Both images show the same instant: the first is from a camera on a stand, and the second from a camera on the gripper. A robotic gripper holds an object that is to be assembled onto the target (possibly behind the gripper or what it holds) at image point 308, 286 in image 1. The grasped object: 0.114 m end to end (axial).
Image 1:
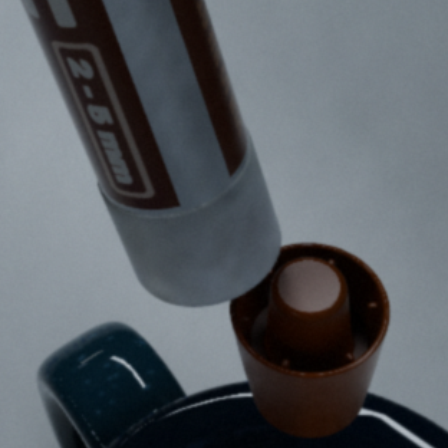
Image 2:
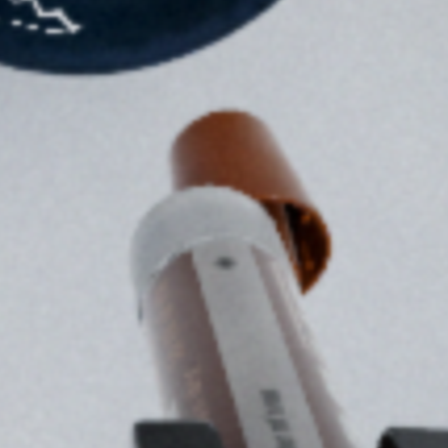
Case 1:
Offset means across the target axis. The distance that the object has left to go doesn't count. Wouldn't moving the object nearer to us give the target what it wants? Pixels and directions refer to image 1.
Yes
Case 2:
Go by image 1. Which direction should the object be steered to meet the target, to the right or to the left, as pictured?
It should be steered to the right.
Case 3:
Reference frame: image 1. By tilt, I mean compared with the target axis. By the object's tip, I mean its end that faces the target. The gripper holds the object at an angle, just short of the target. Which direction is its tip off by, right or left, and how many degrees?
Right, 10.3 degrees
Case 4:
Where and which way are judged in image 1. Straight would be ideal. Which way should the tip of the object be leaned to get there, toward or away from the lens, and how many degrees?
Away from the lens, 11.3°
